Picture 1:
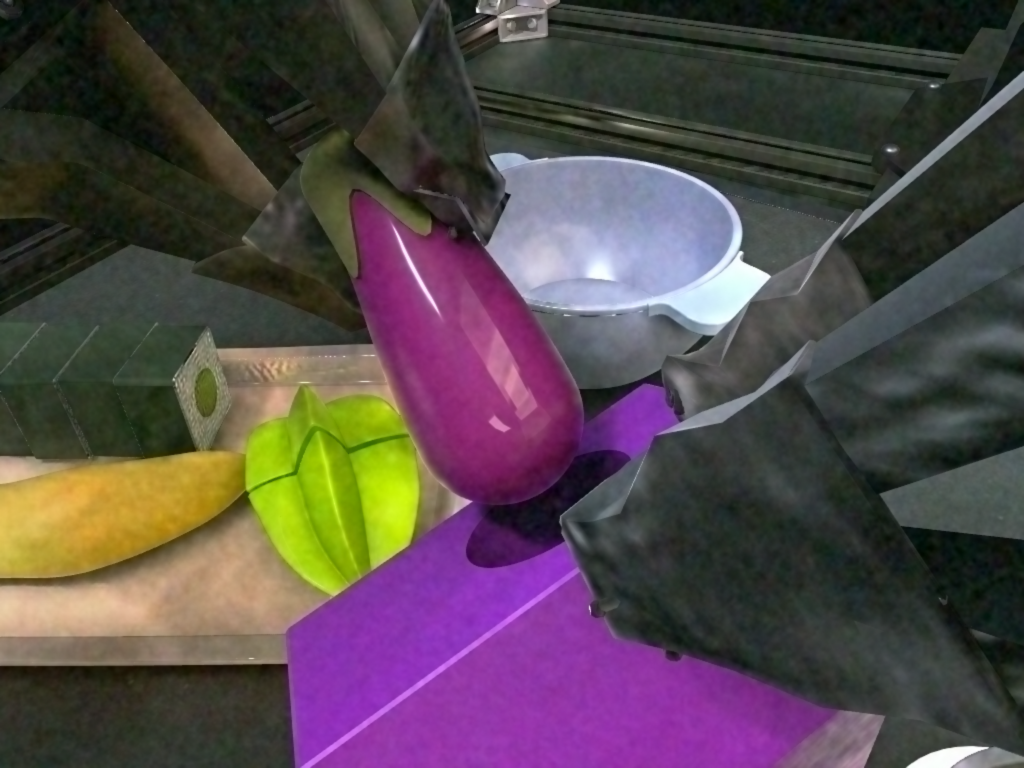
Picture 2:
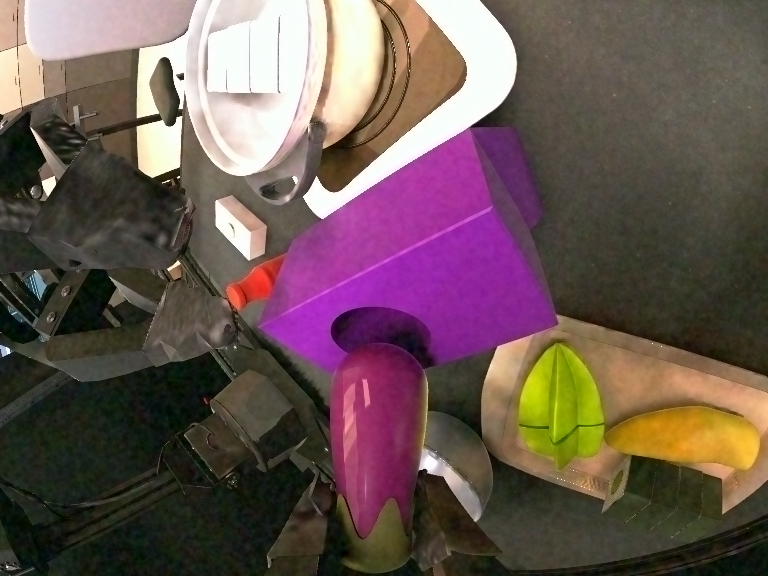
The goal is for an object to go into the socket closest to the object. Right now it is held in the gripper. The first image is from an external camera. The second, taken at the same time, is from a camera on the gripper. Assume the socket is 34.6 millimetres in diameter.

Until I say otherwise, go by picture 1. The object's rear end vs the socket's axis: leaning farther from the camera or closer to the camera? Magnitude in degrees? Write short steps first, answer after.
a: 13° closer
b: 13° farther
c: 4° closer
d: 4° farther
If it were straight, the object would be seen about 69° from end-on
It's seen about 82° from end-on
Its rear end leans 82 - 69 = 13° farther from the camera, so its leading end points closer to the camera
Answer: b

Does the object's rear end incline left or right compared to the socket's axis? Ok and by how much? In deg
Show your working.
Leading end at [538, 493]
50 mm back along its center line: [407, 250]
If it were straight, that would be at [391, 255]
The difference has a component of 16.4 px right
At about 5.74 px/mm, that's 16.4 / 5.74 = 2.9 mm
Its rear end leans asin(2.9 / 50) = 3° that way, so its leading end points left
Answer: Right, 3°

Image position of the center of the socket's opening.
[547, 505]

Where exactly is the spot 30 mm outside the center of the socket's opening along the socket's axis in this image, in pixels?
[462, 367]

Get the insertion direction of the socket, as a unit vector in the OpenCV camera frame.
[0.50, 0.83, 0.23]

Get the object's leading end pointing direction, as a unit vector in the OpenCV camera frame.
[0.47, 0.88, 0.02]

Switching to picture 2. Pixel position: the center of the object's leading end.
[381, 345]

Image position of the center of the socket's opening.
[380, 338]

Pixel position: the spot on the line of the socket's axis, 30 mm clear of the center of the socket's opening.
[370, 421]

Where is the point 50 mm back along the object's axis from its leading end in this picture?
[375, 497]

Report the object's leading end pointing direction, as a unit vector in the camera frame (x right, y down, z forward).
[0.03, -0.87, 0.49]

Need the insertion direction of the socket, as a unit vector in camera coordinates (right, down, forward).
[0.09, -0.74, 0.66]

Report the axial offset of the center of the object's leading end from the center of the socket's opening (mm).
2.7 mm

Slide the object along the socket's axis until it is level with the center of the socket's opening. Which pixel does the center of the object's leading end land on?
[382, 338]

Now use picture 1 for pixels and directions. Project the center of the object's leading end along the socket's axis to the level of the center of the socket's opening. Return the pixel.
[545, 505]
